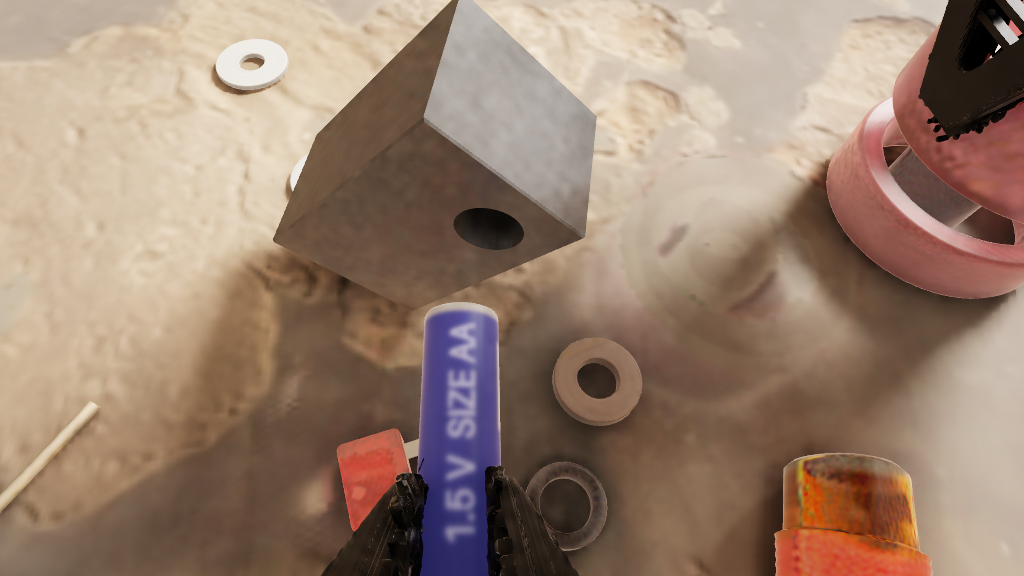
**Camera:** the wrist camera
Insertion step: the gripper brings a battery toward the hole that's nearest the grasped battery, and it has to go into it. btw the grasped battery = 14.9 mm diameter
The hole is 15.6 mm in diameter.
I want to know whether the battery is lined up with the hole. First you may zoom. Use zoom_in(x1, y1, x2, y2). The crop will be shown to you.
zoom_in(180, 96, 660, 576)
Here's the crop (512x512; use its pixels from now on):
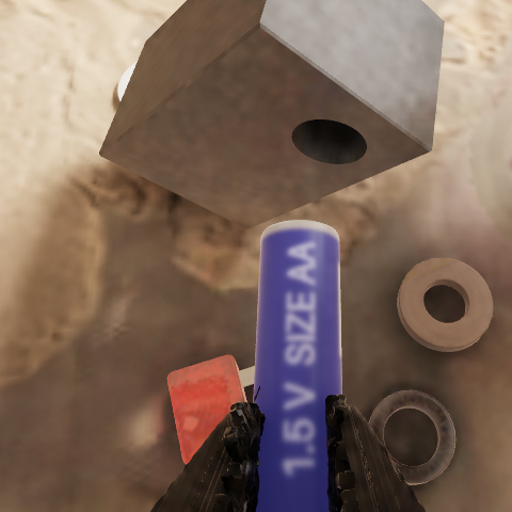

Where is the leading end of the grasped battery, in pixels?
x=300, y=228

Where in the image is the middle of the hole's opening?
x=329, y=142

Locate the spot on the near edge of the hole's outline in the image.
x=334, y=120

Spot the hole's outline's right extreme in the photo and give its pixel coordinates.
x=366, y=150

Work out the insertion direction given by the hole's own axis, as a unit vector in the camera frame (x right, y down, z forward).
[0.14, -0.86, 0.48]

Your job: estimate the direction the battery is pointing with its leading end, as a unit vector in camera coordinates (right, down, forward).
[-0.03, -0.88, 0.47]

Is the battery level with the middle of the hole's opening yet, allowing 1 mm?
no

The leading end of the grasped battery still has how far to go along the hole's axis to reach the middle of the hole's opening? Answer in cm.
1.95 cm

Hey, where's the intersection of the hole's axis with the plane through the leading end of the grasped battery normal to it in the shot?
x=312, y=226

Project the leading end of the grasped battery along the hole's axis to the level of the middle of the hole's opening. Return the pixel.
x=317, y=146

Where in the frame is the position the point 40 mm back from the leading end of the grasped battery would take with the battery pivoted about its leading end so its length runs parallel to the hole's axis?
x=254, y=447

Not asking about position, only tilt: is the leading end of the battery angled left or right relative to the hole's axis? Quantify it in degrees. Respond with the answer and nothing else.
left, 10°

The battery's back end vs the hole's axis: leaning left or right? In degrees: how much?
right, 10°

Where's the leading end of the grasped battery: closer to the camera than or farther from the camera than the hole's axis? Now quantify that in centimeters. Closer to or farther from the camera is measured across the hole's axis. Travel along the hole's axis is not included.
farther, 0.21 cm

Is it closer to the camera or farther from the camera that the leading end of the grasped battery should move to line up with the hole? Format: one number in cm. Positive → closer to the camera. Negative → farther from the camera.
0.21

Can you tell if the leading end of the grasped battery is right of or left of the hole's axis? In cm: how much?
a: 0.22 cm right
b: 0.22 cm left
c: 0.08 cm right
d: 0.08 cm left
b

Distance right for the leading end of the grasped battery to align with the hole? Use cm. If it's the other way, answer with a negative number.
0.22
